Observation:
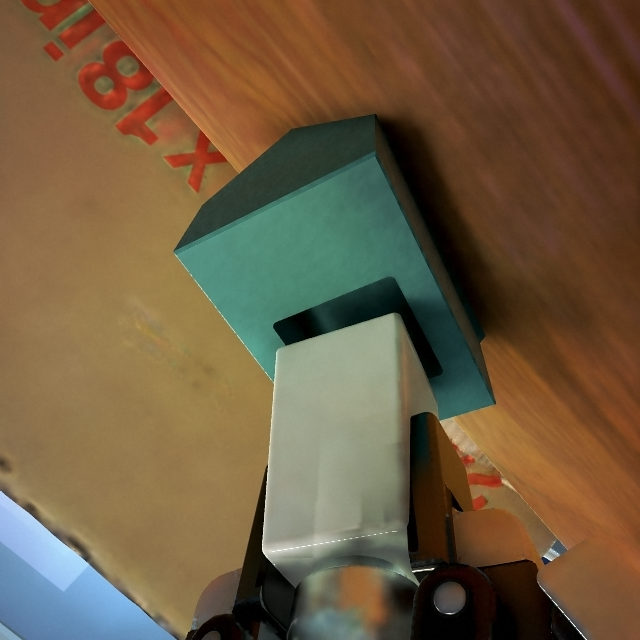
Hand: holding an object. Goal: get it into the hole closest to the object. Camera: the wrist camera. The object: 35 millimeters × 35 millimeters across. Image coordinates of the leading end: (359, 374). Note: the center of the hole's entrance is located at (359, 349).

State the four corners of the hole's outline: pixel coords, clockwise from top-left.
(270, 324), (392, 274), (445, 373), (332, 410)
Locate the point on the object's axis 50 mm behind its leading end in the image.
(358, 543)
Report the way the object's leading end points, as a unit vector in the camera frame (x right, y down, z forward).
[0.06, -0.60, 0.80]
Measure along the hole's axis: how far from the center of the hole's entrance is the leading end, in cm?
0.5 cm
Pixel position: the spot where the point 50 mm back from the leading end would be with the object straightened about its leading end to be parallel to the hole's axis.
(354, 540)
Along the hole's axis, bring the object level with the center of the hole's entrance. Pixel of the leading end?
(359, 363)
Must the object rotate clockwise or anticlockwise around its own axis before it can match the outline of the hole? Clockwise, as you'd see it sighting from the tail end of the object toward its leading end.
anticlockwise
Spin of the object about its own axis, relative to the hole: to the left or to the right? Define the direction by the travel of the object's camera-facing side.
right
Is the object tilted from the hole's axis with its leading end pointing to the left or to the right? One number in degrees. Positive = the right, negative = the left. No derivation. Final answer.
-1
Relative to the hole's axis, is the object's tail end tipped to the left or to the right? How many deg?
right, 1 degree
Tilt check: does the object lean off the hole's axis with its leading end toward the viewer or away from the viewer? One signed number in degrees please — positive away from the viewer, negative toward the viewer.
-1
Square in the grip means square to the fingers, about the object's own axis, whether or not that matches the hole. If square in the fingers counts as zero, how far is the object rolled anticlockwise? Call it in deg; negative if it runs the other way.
-6
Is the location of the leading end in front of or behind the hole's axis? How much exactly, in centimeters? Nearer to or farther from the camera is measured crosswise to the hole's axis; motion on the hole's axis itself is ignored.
behind, 0.5 cm
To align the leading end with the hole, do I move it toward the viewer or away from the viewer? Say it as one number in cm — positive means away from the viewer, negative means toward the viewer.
-0.5
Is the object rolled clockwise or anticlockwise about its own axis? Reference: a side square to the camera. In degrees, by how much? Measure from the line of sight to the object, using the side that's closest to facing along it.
anticlockwise, 21 degrees
